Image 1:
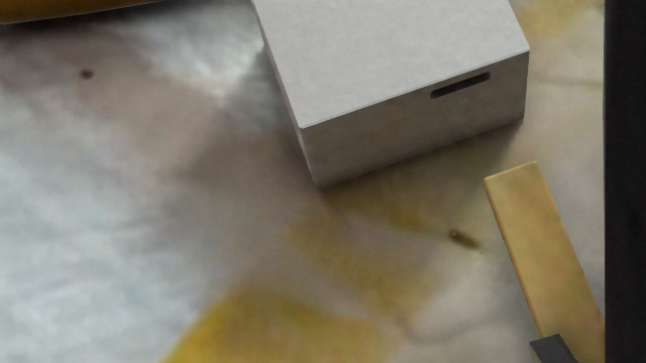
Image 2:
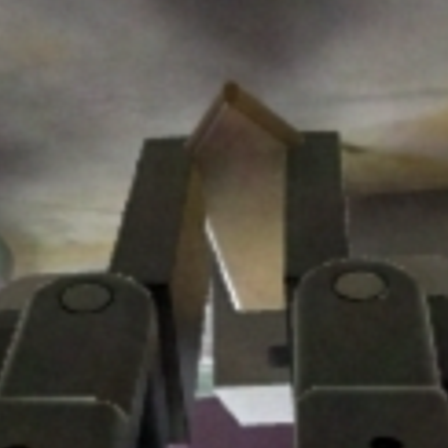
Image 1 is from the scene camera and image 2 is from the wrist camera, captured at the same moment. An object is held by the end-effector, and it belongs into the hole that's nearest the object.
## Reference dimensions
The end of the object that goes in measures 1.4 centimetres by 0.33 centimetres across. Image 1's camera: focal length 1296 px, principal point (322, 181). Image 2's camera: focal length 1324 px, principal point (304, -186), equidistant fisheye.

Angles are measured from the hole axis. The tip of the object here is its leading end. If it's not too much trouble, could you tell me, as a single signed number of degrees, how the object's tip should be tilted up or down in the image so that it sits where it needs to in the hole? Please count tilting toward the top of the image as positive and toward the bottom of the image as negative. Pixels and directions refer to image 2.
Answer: +5°
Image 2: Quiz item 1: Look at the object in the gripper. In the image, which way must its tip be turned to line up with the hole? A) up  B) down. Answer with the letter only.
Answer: A
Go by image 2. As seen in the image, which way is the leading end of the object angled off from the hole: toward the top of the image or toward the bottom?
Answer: bottom
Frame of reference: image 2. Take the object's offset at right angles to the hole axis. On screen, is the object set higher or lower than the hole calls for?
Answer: higher
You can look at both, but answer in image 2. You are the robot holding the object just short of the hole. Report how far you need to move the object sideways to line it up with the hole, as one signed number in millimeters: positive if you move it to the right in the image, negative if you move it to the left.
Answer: +3.6 mm
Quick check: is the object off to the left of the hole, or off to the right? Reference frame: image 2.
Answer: It's off to the left.
